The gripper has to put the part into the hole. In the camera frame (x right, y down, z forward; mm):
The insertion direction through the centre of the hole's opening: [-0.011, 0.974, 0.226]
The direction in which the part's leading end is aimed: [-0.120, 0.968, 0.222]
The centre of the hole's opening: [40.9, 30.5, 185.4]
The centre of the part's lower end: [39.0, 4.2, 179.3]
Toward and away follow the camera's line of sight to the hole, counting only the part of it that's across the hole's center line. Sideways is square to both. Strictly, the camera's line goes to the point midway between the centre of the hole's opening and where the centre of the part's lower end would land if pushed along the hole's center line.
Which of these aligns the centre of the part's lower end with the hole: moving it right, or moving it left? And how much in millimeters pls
right, 2 mm
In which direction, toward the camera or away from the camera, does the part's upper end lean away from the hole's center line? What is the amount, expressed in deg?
away, 2°
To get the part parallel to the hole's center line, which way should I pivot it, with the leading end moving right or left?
right
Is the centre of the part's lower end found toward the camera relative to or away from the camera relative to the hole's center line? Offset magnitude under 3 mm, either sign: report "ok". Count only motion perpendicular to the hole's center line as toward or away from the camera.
ok
